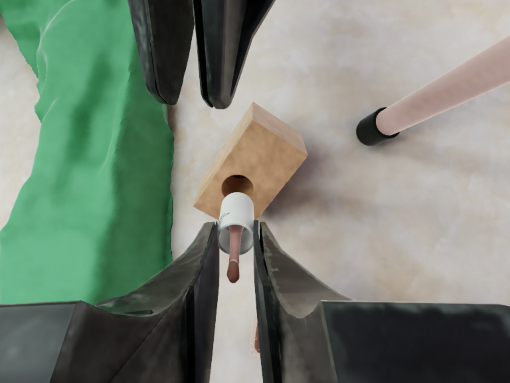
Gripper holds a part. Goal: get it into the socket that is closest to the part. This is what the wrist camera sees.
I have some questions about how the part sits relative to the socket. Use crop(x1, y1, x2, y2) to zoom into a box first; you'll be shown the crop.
crop(110, 100, 320, 310)
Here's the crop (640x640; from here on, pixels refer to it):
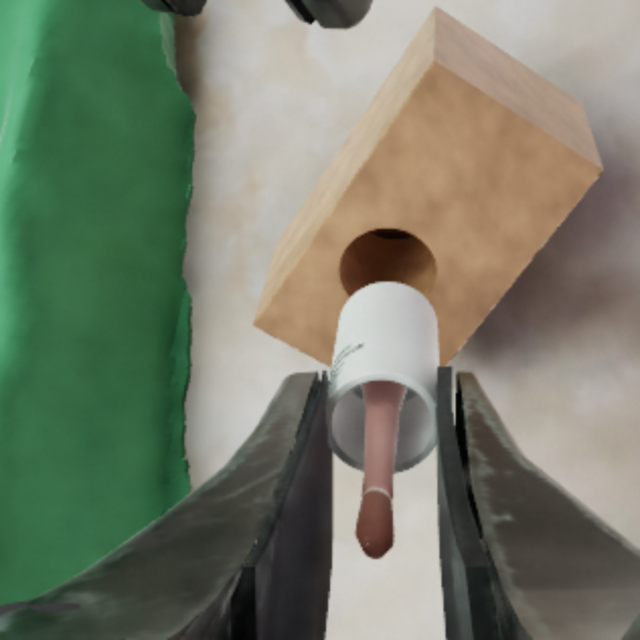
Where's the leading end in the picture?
[388, 325]
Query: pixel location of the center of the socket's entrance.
[388, 272]
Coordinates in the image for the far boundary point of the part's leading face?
[384, 368]
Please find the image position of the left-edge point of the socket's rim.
[339, 267]
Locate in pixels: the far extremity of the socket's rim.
[384, 314]
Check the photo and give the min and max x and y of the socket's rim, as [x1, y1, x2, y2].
[339, 228, 436, 314]
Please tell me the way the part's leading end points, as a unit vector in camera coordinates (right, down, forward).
[-0.02, -0.38, 0.92]
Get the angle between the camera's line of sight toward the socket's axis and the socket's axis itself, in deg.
29°
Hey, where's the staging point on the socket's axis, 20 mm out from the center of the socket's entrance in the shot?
[382, 331]
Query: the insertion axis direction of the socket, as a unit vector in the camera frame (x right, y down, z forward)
[0.00, -0.49, 0.87]
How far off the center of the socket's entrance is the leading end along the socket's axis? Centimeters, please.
2.4 cm
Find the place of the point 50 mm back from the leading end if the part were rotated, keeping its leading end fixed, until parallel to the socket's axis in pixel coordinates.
[369, 548]
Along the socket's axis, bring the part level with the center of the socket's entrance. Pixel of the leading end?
[394, 254]
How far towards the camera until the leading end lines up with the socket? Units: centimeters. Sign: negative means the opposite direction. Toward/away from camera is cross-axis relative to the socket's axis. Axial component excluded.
-0.4
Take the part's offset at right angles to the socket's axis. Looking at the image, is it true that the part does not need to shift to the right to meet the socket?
Yes
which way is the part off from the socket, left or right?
right
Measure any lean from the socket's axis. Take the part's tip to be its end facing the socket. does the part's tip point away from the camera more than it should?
yes
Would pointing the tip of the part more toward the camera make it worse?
No
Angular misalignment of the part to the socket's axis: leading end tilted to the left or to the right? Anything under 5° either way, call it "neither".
neither
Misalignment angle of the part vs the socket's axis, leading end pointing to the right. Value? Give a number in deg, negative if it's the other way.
0
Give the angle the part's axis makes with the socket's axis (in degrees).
7°
